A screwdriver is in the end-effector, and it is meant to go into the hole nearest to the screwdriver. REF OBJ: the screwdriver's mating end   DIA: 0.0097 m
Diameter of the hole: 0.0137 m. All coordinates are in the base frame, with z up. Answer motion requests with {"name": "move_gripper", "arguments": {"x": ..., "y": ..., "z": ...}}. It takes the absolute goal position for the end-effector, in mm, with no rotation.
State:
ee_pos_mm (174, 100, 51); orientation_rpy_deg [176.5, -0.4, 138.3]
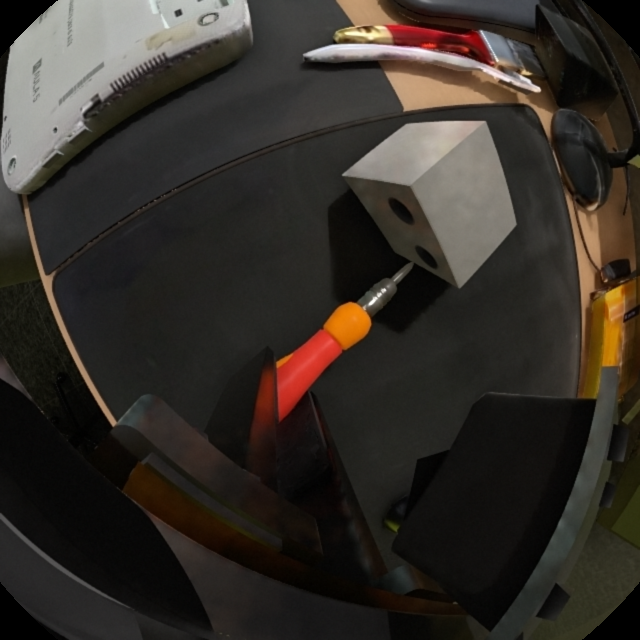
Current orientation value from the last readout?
[176.5, -0.4, 138.3]

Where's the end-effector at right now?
(174, 100, 51)
